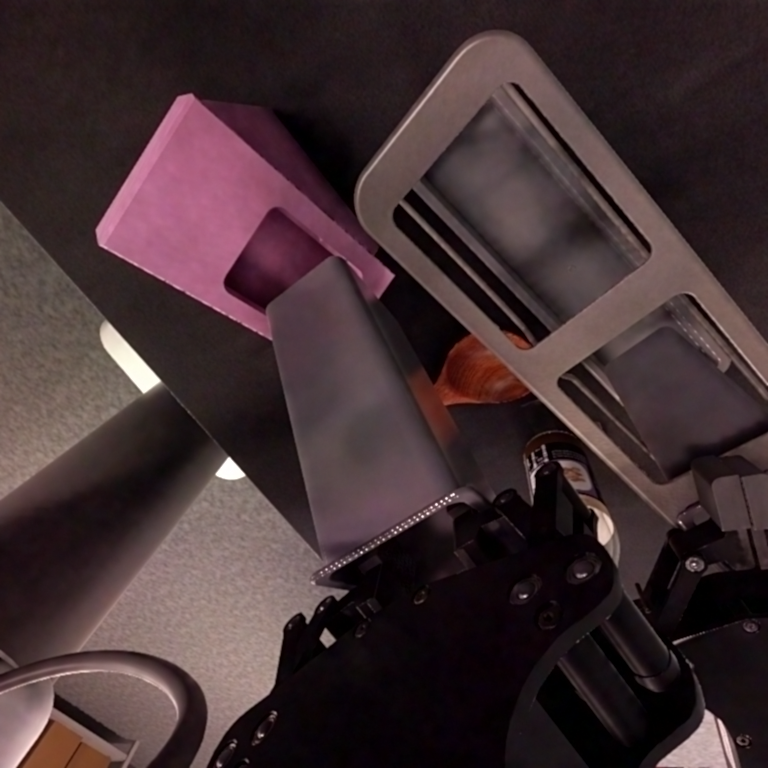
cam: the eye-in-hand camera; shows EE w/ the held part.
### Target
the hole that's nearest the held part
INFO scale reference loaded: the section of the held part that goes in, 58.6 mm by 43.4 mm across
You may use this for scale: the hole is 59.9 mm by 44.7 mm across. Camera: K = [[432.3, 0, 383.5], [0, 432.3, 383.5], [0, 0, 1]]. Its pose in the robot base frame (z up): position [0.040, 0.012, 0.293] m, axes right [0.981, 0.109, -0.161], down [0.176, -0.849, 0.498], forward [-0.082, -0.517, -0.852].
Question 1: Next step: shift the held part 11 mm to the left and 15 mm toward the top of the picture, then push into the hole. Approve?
No. Swing the held part's rear end 11° to the right and 16° toward the top of the picture, pivoting on its leading end. Turn it 9° anticlockwise, as seen from its rear end. Then make that move, and push it straight in.
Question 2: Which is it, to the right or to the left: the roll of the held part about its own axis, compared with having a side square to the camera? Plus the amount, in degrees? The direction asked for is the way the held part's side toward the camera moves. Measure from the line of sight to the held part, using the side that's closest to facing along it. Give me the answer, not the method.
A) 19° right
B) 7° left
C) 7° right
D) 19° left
D
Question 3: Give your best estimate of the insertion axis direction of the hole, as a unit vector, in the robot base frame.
[-0.65, -0.05, -0.76]
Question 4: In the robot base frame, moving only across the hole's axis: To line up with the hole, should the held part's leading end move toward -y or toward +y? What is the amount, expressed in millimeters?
+y, 14 mm
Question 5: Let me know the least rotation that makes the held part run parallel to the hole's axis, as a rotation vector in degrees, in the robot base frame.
[-13, 10, 11]
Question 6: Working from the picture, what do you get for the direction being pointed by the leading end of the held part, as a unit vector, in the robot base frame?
[-0.49, 0.24, -0.84]
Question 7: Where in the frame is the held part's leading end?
(336, 318)
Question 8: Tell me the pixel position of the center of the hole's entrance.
(299, 281)
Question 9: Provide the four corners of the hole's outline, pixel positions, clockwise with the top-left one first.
(274, 200), (367, 276), (318, 347), (217, 287)
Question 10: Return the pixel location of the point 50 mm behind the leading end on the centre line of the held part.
(367, 393)
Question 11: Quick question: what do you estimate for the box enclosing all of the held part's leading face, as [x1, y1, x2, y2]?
[259, 249, 401, 371]
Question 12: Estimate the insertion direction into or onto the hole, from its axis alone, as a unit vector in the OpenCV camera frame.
[-0.52, -0.45, 0.73]
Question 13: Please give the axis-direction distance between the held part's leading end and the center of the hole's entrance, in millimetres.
17 mm
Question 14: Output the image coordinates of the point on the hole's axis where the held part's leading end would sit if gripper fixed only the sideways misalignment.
(312, 291)
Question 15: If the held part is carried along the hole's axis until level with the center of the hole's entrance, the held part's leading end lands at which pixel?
(322, 307)
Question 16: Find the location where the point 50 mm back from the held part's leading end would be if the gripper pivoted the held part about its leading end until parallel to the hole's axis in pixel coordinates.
(391, 360)
